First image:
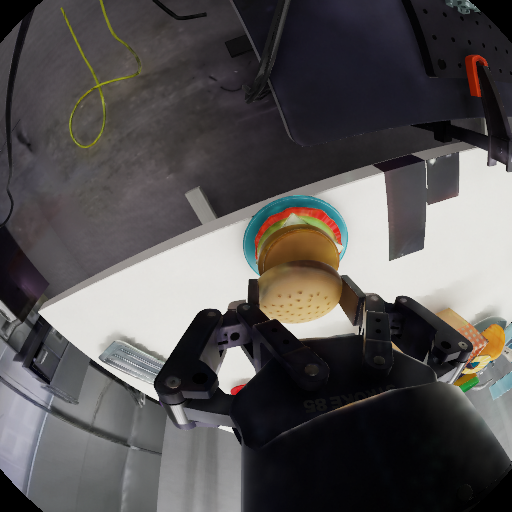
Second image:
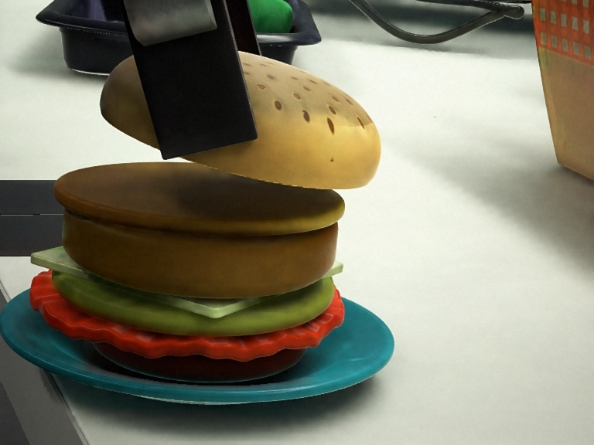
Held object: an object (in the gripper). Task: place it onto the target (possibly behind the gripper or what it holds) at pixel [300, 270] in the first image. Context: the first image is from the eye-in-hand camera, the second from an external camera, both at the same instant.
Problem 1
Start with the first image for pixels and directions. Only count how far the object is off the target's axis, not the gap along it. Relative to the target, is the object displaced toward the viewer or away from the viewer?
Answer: Away from the viewer
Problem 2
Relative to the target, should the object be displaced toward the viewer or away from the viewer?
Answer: Toward the viewer
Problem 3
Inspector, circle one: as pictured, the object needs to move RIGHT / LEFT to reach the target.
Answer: Right
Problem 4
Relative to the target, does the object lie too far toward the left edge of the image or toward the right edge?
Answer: It lies too far toward the left edge.
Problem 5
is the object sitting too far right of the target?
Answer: no
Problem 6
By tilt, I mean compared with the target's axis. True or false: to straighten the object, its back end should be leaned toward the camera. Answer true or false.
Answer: true
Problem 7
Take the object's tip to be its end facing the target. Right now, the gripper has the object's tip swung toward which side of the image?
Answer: Right
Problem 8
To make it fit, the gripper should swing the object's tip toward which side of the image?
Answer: Left
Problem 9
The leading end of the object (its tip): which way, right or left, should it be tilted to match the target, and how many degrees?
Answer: Left, 1.9°
